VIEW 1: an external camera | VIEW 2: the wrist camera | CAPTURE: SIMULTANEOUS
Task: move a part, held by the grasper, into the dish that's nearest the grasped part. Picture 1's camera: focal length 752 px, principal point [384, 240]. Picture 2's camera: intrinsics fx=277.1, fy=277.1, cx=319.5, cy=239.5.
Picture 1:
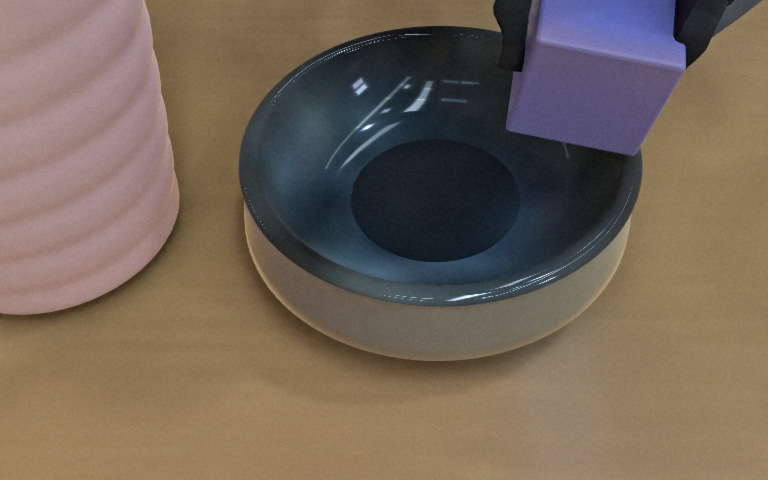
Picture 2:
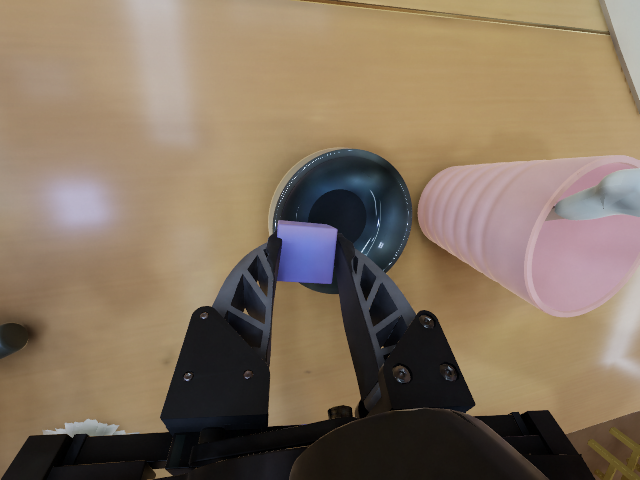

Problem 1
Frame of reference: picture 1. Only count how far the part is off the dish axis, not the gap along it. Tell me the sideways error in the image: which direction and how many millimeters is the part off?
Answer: Right, 29.9 mm
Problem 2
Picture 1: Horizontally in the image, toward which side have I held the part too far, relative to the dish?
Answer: The right.
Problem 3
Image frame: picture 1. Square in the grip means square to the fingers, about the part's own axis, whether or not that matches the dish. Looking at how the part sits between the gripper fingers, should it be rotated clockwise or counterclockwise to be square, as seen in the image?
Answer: Counterclockwise
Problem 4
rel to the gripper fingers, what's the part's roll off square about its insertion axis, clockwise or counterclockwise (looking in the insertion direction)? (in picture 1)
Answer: clockwise
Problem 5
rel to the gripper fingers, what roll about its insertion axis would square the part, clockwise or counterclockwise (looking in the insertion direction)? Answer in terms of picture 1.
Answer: counterclockwise
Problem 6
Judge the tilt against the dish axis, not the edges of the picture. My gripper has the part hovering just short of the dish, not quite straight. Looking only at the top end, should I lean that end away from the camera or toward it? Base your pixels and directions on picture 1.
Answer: Away from the camera.
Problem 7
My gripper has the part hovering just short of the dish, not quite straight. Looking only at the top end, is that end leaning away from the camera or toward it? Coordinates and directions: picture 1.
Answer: Toward the camera.
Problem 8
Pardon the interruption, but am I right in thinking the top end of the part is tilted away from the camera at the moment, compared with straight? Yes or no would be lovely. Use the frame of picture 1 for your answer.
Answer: No
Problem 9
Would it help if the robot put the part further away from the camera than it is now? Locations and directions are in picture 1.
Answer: No
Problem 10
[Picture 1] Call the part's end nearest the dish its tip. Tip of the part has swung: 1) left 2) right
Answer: 1
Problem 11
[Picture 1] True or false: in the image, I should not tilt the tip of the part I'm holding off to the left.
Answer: True
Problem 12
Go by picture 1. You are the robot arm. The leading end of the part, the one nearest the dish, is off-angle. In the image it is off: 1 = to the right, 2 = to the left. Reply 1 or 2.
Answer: 2
